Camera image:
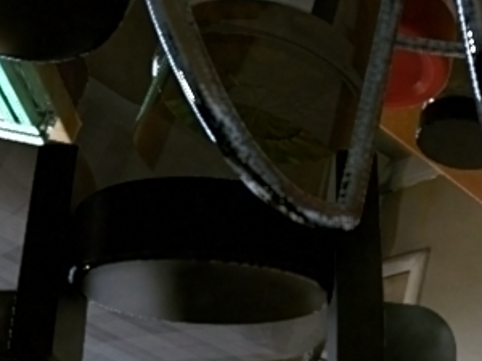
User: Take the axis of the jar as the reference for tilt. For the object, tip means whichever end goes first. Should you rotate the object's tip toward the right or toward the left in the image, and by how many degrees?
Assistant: Toward the right, 14°
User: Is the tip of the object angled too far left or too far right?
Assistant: Too far left
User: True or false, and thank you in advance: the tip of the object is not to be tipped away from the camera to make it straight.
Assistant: False
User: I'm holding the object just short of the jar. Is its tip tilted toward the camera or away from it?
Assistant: Toward the camera.
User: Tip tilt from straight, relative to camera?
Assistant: 4° toward the camera.
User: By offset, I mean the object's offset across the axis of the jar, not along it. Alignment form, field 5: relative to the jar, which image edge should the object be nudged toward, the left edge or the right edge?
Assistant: Right edge
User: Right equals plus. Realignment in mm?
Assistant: 2.1 mm
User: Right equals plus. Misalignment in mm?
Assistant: -2.1 mm
